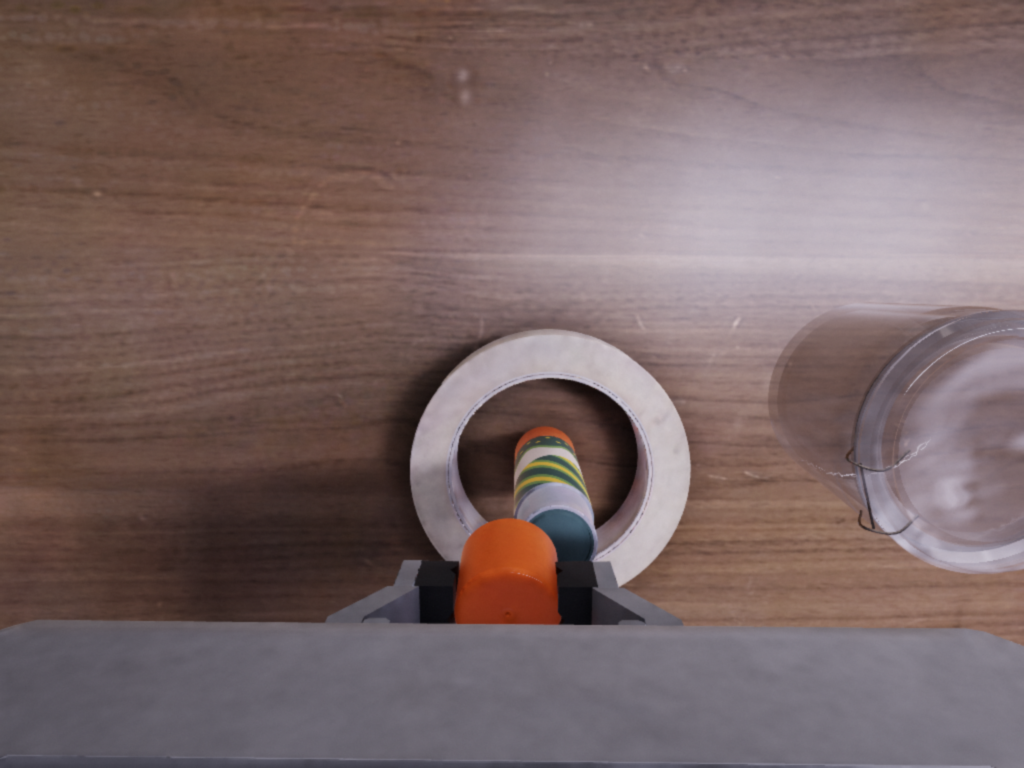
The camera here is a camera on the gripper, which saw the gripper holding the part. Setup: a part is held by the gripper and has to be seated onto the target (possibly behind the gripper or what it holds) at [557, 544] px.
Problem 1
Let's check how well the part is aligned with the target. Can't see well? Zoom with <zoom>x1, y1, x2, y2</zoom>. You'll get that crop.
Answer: <zoom>340, 380, 660, 700</zoom>
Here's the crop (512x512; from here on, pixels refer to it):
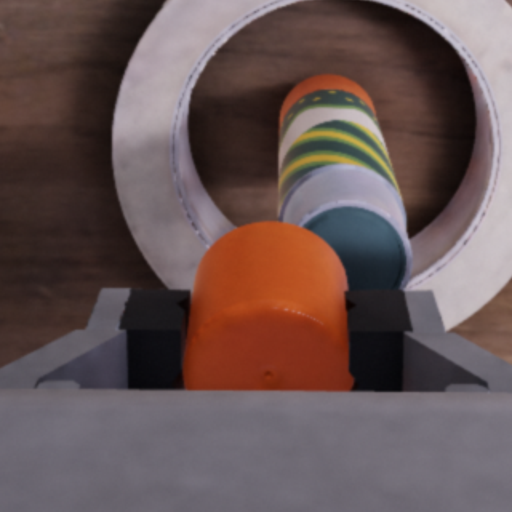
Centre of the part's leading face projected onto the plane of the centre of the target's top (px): [271, 253]
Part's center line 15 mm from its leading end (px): [269, 341]
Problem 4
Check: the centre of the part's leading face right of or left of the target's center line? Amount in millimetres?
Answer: 14.0 mm left
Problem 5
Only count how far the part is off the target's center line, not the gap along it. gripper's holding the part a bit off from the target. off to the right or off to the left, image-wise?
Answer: to the left
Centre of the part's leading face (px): [270, 289]
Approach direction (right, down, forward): [0.01, -0.17, 0.99]
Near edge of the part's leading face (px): [265, 221]
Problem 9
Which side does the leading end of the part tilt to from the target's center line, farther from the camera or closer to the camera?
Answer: Closer
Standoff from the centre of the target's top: 15.5 mm
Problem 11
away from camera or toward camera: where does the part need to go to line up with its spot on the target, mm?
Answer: away from camera, 2.6 mm
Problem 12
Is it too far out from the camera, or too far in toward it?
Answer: Too far in toward the camera, 2.6 mm.
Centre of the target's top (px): [347, 262]
